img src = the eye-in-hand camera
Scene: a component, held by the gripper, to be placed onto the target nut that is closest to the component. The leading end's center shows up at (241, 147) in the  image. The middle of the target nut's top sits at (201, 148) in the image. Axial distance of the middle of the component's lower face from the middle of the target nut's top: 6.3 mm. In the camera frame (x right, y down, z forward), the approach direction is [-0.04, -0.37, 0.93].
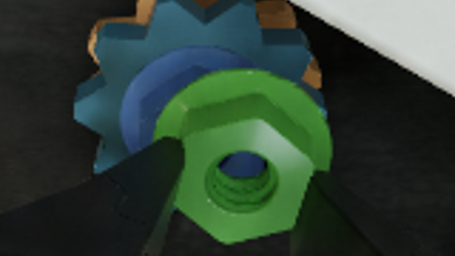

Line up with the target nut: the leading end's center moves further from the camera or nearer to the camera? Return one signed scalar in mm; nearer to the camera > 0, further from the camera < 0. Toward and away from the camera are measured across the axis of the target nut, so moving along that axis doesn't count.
-3.7
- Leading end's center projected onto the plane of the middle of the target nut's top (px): (240, 130)
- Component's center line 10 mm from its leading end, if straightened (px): (244, 176)
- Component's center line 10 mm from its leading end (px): (241, 176)
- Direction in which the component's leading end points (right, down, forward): [0.02, -0.37, 0.93]
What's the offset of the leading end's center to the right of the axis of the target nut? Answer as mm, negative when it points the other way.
+7.9
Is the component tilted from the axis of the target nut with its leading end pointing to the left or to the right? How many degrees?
3 degrees right
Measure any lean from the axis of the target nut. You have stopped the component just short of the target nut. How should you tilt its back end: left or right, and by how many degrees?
Right, 3°
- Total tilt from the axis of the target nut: 3 degrees
